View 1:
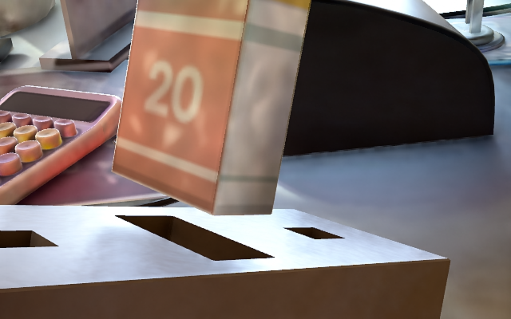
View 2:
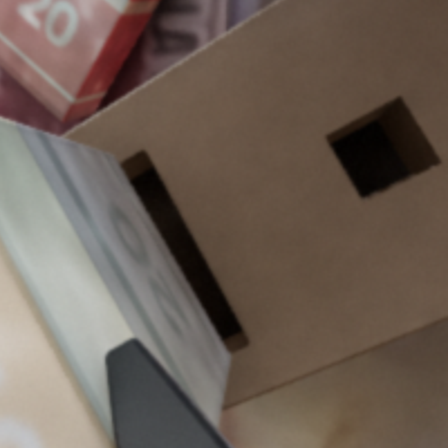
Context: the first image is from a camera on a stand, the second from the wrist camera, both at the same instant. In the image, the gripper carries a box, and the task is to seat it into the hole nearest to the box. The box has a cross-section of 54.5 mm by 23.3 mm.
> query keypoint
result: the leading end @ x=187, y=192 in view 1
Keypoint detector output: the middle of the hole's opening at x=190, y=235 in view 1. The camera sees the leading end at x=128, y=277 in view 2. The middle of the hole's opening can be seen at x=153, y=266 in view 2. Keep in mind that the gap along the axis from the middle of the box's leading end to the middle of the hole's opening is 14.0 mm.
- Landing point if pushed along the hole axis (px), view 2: x=140, y=273
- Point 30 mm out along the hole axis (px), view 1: x=204, y=143
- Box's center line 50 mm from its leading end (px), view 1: x=214, y=33
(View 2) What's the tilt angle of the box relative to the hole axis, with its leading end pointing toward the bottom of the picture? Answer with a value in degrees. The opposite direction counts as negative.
-2
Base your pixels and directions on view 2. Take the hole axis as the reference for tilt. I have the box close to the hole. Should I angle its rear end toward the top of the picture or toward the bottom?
Top
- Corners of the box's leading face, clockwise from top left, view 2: x=33, y=203, x=113, y=152, x=233, y=359, x=143, y=401
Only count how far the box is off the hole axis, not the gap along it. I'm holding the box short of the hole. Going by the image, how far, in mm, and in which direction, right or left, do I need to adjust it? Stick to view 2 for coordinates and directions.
3.4 mm, right
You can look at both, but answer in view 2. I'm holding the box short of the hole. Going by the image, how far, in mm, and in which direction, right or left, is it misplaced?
3.4 mm, left
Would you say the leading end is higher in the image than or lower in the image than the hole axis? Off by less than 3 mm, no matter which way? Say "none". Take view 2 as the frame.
none
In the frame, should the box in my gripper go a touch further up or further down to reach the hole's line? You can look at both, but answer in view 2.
up
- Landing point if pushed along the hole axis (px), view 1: x=180, y=235
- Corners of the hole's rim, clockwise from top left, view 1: x=113, y=215, x=172, y=215, x=276, y=257, x=214, y=260
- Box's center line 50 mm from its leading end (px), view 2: x=61, y=315
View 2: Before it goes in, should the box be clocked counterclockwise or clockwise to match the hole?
clockwise
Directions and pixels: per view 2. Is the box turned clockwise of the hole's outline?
No.
